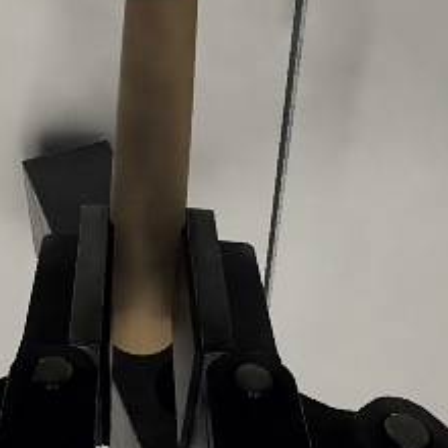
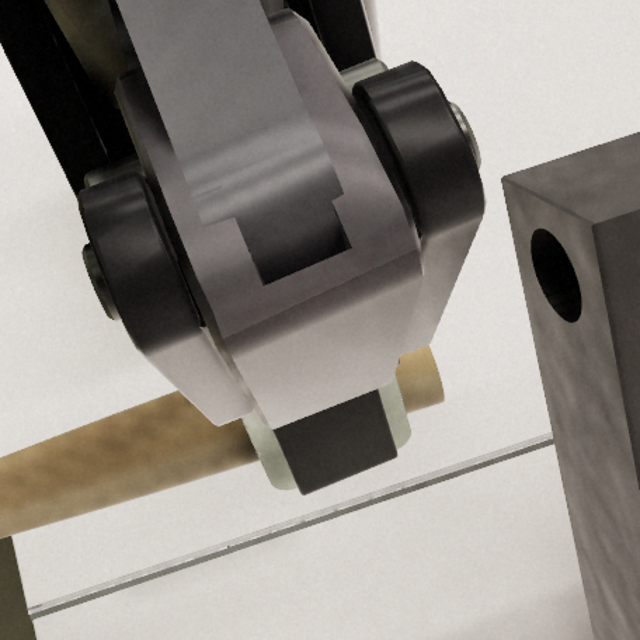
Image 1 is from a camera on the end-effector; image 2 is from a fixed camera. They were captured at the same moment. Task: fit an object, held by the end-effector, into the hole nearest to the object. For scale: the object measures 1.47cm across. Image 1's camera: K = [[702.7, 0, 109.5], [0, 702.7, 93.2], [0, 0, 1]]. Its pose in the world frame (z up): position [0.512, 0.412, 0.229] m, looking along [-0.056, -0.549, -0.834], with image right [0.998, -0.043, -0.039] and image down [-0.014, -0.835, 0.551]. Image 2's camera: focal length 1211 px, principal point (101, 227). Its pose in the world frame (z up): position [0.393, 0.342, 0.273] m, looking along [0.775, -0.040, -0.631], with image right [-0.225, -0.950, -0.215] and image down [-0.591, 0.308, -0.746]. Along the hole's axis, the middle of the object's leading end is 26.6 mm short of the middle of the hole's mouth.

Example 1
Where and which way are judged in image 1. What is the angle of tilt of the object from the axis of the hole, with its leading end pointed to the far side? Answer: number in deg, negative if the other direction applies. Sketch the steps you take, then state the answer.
If it were straight, the object would be seen about 38° from end-on
It's seen about 43° from end-on
Its tail end leans 43 - 38 = 5° to the far side, so its leading end points to the near side
Final answer: -5

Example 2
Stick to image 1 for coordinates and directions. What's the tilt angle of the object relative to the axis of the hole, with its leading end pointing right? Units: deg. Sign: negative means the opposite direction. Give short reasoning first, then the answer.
Leading end at (140, 325)
50 mm back along its center line: (154, 111)
If it were straight, that would be at (134, 124)
The difference has a component of 19.2 px right
At about 6.05 px/mm, that's 19.2 / 6.05 = 3.2 mm
Its tail end leans asin(3.2 / 50) = 4° that way, so its leading end points left
Final answer: -4

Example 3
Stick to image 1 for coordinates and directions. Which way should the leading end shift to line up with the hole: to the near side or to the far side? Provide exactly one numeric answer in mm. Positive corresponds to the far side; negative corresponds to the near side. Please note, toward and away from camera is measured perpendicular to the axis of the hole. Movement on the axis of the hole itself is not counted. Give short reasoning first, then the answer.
Image 1: leading end at (140, 325), hole at (189, 386)
Image 2: leading end at (424, 354), hole at (555, 275)
Let g be the gap along the axis, d the offset away from image 1's camera, and s the offset to the right in image 1
s ≈ -10.4 mm
In image 1 it looks 10.7 mm out along the axis: 0.56 g + 0.83 d + 0.04 s = 10.7
In image 2 it looks 21.1 mm out along the axis: 0.93 g + 0.27 d + 0.23 s = 21.1
Solving: g = 26.6 mm, d = -4.5 mm
Final answer: 4.5

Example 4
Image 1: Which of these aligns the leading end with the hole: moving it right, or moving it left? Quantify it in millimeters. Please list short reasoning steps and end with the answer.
Leading end at (140, 325), hole at (189, 386)
Gap along the axis ≈ 26.6 mm
Pushed straight in, it lands at (142, 403)
Its miss has a component of 46.6 px left
Scale that way ≈ 4.47 px/mm
Offset = 46.6 / 4.47 = 10.4 mm
Final answer: 10.4 mm right
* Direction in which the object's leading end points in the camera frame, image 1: [-0.03, 0.88, 0.48]
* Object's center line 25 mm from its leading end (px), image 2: (264, 409)
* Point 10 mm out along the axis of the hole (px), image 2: (495, 295)
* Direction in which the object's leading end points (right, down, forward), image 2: [0.94, -0.33, -0.07]
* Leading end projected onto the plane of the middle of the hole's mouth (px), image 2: (592, 298)

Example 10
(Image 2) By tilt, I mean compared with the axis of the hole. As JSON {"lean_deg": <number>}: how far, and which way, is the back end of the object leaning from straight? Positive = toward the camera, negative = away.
{"lean_deg": -6}

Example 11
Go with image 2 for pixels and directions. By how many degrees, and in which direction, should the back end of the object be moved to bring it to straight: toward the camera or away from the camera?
6°, toward the camera
